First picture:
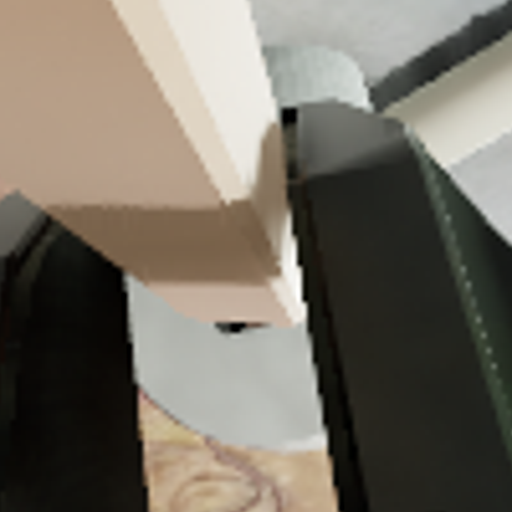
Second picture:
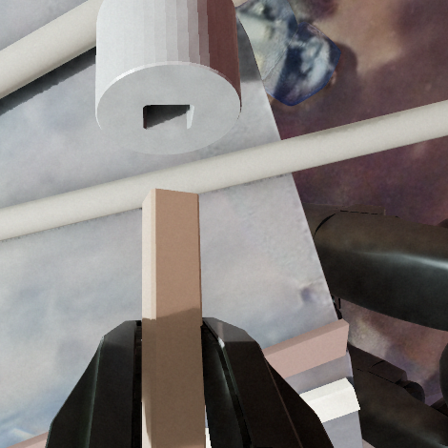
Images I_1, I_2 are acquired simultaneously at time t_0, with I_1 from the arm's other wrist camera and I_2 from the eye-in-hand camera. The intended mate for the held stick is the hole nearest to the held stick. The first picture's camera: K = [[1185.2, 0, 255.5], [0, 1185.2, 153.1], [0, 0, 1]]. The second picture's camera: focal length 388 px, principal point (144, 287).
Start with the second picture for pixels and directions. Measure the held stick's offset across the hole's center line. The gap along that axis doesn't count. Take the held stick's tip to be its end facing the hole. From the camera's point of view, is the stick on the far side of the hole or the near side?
The near side
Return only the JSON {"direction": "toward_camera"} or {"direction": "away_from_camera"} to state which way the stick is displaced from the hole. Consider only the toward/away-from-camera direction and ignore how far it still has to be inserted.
{"direction": "toward_camera"}
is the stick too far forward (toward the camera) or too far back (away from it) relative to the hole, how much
too far forward, 4.1 mm
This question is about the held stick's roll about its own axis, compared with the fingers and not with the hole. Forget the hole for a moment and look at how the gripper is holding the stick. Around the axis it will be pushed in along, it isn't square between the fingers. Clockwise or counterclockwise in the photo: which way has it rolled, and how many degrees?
clockwise, 15 degrees
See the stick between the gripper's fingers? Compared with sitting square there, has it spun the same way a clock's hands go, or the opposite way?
It has spun the same way as a clock's hands, by 15°.
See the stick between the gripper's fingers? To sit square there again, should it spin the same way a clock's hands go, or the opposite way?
It should spin the opposite way to a clock's hands, by 15°.
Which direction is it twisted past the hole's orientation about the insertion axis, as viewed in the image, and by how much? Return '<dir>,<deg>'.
clockwise,16
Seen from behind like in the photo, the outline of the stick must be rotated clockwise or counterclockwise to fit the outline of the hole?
counterclockwise
